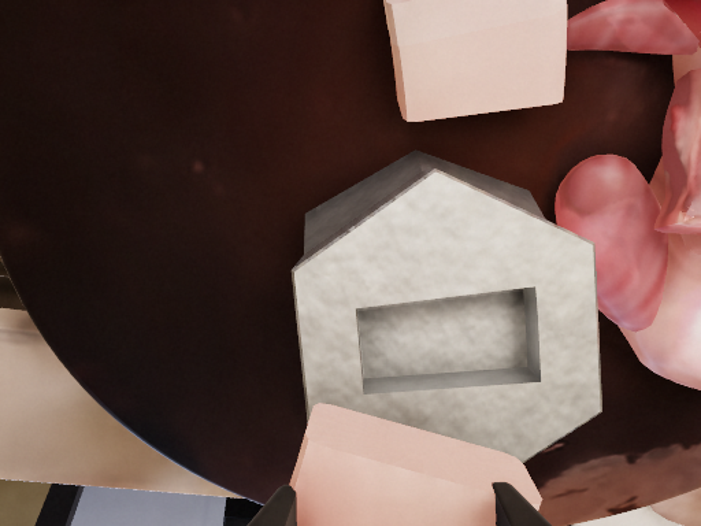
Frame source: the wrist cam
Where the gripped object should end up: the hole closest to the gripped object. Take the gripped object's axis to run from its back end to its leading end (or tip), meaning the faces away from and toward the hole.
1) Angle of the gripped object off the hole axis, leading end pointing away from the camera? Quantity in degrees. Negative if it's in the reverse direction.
1
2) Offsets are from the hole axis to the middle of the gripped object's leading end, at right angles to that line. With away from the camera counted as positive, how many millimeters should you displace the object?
-15 mm
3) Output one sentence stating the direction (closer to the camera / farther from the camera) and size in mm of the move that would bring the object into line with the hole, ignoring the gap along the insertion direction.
Move it 15 mm closer to the camera.
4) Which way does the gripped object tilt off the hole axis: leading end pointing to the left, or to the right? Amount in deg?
1° right
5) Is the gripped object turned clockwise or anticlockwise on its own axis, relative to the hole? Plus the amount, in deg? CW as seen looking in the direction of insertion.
22° clockwise
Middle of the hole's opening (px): (448, 342)
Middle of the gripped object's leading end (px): (401, 476)
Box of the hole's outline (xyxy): [354, 286, 541, 396]
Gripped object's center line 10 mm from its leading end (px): (403, 503)
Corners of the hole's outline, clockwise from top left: (354, 302), (536, 286), (541, 381), (363, 396)
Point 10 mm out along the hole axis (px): (455, 355)
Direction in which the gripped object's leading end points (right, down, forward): [0.05, -0.11, 0.99]
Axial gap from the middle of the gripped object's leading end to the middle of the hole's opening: 25 mm
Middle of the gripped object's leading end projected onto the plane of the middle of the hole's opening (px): (394, 425)
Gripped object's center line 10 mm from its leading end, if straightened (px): (405, 504)
